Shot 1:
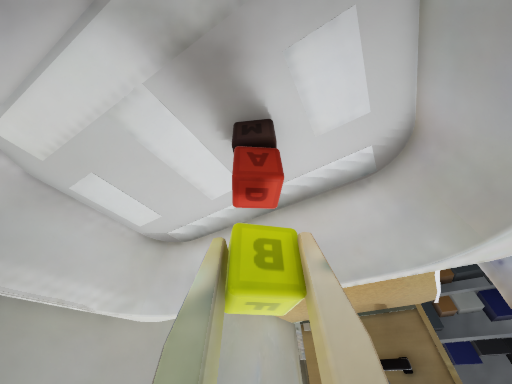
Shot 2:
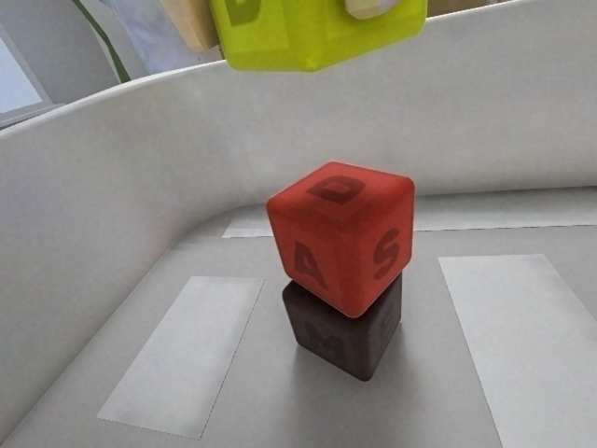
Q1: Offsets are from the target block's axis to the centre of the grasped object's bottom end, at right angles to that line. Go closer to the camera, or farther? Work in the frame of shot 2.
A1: Closer.

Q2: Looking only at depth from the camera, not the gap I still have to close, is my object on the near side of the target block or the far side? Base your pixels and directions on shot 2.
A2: It's on the far side.
